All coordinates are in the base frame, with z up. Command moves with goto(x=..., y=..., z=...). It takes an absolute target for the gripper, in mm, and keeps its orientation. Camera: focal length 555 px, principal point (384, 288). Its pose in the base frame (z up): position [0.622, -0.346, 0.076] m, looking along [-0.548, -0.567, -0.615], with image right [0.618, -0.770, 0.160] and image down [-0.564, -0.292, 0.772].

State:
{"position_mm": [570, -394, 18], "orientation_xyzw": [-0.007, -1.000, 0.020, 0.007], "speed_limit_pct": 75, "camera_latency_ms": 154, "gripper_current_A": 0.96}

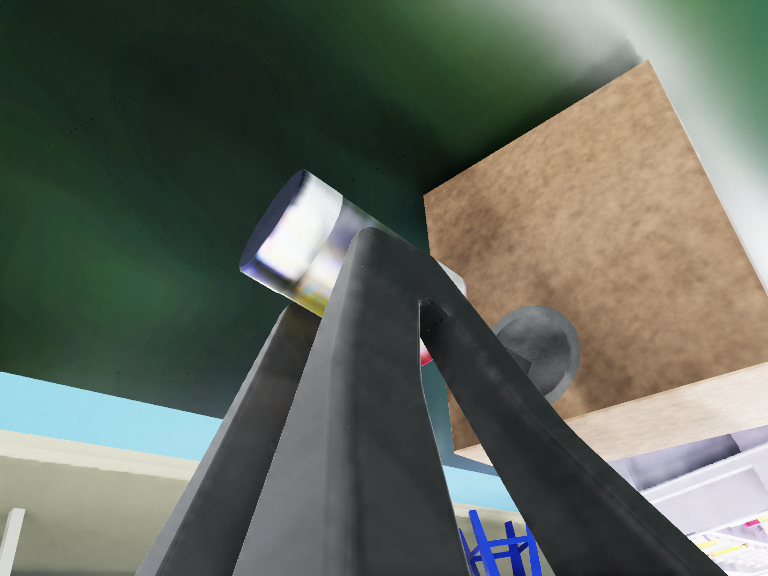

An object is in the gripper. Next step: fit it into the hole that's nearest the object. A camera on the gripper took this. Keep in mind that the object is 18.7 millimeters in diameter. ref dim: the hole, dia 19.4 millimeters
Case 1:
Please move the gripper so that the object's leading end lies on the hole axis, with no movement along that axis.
goto(x=572, y=-394, z=16)
